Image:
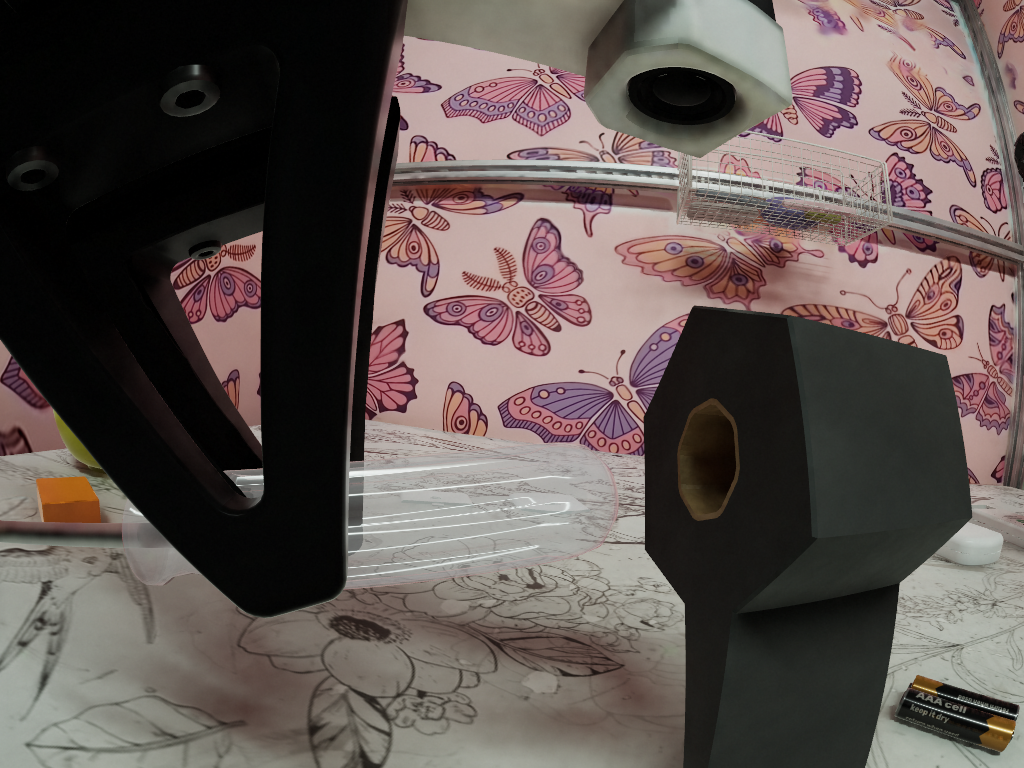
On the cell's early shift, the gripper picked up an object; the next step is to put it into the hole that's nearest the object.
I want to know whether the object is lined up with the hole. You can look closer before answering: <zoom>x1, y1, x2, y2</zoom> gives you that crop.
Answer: <zoom>280, 158, 890, 768</zoom>
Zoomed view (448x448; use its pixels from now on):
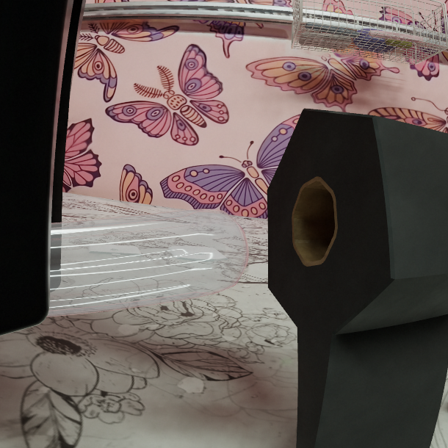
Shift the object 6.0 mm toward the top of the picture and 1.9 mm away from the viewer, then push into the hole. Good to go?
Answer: Not yet. Swing the object's rear end 11 degrees toward the top of the picture and 4 degrees away from the viewer, pivoting on its leading end. Then make that move, and push it straight in.
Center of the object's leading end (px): [242, 245]
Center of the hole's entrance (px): [312, 222]
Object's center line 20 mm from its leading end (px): [151, 259]
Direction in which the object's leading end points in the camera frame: [0.97, -0.08, 0.24]
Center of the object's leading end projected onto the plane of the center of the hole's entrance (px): [315, 247]
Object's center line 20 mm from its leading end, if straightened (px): [149, 240]
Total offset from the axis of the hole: 6.3 mm
